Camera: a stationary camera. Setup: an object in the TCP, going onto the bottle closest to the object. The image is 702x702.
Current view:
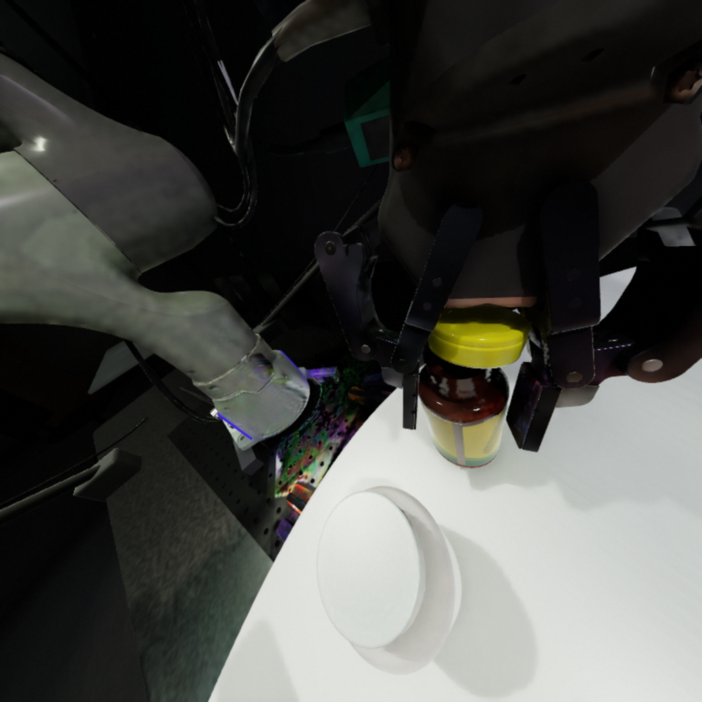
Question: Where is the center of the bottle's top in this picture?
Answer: (456, 355)
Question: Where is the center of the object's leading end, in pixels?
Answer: (470, 344)
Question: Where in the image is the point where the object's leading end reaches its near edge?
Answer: (475, 368)
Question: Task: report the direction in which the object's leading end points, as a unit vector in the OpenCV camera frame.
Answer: [0.14, 0.84, 0.52]
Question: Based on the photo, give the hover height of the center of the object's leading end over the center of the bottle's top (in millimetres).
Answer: 8.1 mm
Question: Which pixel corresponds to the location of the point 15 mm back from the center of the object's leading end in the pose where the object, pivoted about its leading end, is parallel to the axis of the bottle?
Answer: (470, 321)
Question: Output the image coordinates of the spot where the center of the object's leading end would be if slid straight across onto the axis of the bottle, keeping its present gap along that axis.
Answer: (455, 344)
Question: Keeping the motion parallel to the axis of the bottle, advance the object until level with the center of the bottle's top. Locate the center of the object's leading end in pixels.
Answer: (470, 355)
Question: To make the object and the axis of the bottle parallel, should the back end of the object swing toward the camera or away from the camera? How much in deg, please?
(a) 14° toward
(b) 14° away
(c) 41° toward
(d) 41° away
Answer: a
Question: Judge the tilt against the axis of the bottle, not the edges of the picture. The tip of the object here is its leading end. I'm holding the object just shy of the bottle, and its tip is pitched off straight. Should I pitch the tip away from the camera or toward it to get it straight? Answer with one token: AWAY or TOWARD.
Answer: AWAY
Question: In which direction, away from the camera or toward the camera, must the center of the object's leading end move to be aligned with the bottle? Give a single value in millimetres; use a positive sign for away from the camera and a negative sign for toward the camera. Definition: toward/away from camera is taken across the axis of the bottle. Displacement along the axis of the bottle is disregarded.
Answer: +0.3
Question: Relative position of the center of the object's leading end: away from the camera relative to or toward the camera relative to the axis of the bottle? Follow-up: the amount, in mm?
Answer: Toward, 0.3 mm
